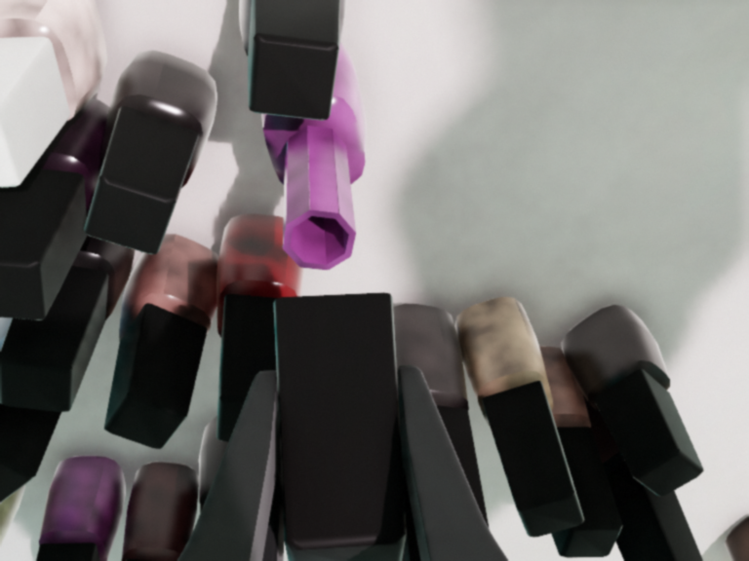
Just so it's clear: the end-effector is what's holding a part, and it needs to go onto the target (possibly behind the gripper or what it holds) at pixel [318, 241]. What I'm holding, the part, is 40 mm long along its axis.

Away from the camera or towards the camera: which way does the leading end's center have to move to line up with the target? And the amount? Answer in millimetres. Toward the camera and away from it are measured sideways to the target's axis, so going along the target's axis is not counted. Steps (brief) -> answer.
Leading end at (334, 328), target at (318, 241)
Gap along the axis ≈ 27.5 mm
Pushed straight on, it lands at (328, 239)
Its miss has a component of 1.5 px towards the camera
Scale that way ≈ 4.1 px/mm
Offset = 1.5 / 4.1 = 0.4 mm
So: Away, 0.4 mm
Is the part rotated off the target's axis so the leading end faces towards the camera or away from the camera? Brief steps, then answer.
If it were straight, the part would be seen about 41° from end-on
It's seen about 56° from end-on
Its back end leans 56 - 41 = 15° away from the camera, so its leading end points towards the camera
So: Towards
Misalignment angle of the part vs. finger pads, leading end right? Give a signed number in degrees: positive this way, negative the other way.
-2
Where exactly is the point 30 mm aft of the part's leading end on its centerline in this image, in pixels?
(342, 494)
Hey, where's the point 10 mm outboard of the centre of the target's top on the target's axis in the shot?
(319, 270)
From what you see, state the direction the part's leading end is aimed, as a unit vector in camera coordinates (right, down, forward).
[-0.08, -0.80, 0.60]
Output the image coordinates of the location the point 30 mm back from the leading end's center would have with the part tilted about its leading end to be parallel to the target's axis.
(342, 465)
